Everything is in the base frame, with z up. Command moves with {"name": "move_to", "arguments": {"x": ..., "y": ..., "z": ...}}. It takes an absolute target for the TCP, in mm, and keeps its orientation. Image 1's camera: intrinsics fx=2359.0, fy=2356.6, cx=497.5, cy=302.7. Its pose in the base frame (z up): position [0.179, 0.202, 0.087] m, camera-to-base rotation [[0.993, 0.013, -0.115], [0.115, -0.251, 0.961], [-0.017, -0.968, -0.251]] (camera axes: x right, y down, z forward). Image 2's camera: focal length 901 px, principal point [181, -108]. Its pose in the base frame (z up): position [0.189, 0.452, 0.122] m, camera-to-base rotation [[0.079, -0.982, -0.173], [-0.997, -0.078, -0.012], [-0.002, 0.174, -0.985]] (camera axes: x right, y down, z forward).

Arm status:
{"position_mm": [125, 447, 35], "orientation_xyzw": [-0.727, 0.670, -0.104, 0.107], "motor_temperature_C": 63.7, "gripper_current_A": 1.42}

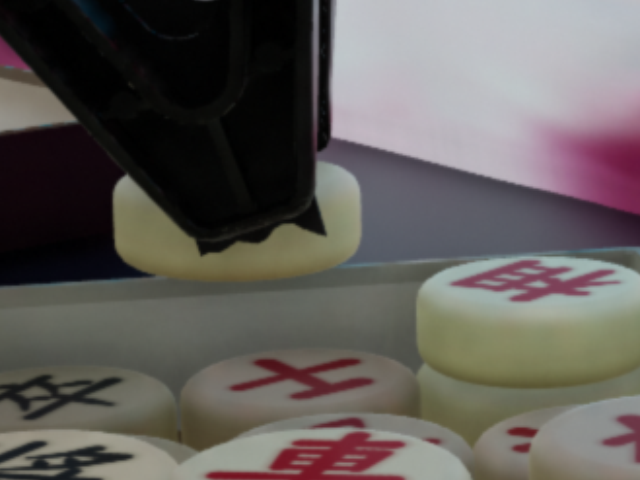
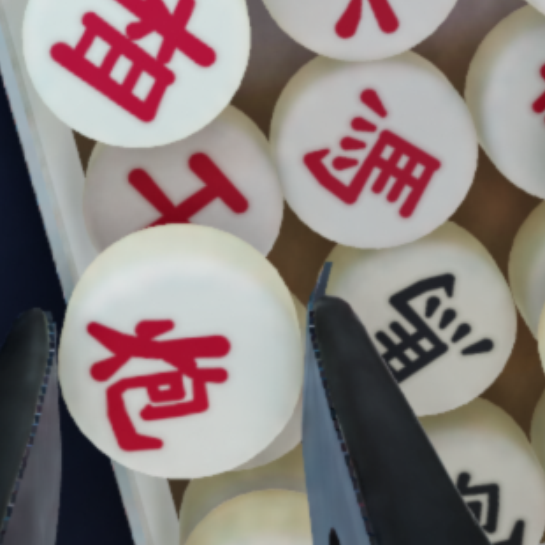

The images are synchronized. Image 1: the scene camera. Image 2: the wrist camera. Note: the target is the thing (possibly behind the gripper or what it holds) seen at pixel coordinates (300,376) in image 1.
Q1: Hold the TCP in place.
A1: {"name": "move_to", "arguments": {"x": 125, "y": 447, "z": 35}}

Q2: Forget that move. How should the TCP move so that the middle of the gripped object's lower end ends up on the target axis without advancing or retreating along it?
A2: {"name": "move_to", "arguments": {"x": 131, "y": 447, "z": 35}}
